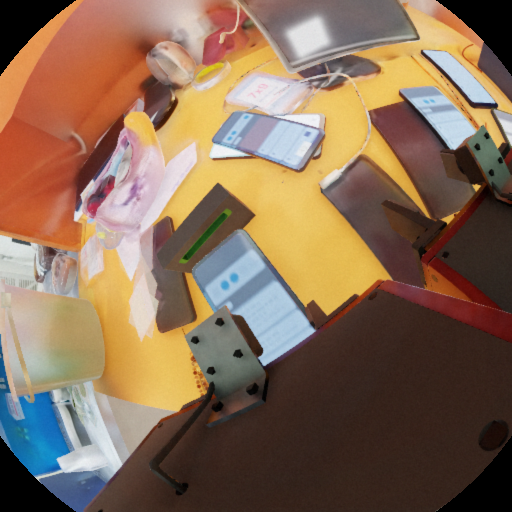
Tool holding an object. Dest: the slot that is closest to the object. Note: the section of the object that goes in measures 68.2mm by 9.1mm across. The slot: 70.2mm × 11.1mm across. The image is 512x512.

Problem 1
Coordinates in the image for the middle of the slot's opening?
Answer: (204, 237)

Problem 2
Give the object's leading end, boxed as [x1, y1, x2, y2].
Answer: [192, 228, 239, 268]

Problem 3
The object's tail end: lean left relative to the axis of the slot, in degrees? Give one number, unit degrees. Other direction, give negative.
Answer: 2

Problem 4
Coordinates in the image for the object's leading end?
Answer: (215, 249)

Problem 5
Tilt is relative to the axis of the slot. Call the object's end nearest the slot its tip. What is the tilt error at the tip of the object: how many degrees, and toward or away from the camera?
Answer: 2° toward the camera

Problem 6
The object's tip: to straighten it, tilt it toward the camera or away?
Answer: Away, by 2°.

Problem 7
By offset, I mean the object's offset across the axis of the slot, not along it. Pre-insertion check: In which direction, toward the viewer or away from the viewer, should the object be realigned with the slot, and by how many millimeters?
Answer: Away from the viewer, 16.3 mm

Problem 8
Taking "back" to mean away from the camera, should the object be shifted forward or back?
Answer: back

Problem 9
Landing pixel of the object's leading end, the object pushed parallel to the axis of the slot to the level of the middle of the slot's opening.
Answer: (201, 228)

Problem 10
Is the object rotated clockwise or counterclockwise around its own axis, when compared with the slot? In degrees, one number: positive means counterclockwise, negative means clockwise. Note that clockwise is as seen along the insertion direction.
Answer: -6

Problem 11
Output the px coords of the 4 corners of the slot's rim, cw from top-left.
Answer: (223, 212), (228, 215), (188, 260), (181, 258)
